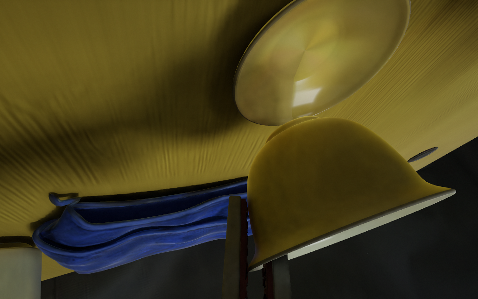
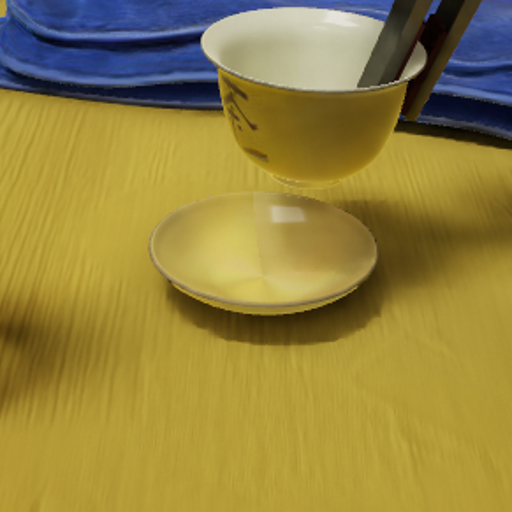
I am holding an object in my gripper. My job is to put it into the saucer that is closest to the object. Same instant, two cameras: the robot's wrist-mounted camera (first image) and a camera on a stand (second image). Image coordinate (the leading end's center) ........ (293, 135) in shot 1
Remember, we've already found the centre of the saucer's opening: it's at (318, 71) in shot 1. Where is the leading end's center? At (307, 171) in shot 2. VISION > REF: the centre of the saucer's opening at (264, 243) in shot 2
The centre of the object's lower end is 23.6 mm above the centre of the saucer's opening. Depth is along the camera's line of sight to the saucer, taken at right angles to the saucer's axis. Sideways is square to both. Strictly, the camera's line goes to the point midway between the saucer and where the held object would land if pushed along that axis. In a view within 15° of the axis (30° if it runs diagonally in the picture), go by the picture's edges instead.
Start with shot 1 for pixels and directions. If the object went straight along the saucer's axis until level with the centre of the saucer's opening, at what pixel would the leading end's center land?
(276, 102)

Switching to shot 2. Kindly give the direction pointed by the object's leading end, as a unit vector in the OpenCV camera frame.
[-0.08, 0.81, 0.58]

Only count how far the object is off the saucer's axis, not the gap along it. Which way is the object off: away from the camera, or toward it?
away

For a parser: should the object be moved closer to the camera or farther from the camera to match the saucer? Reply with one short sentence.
It should be moved closer to the camera.

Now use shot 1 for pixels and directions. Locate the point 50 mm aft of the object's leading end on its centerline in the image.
(338, 224)

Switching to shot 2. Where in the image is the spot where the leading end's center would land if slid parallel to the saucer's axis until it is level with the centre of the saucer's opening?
(304, 220)

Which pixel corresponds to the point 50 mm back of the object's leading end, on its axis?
(314, 59)

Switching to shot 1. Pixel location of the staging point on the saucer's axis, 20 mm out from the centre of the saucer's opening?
(336, 100)

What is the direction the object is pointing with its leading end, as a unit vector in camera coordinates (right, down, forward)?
[-0.31, -0.84, 0.45]

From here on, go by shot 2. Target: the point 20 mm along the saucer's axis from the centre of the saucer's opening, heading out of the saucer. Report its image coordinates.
(265, 201)
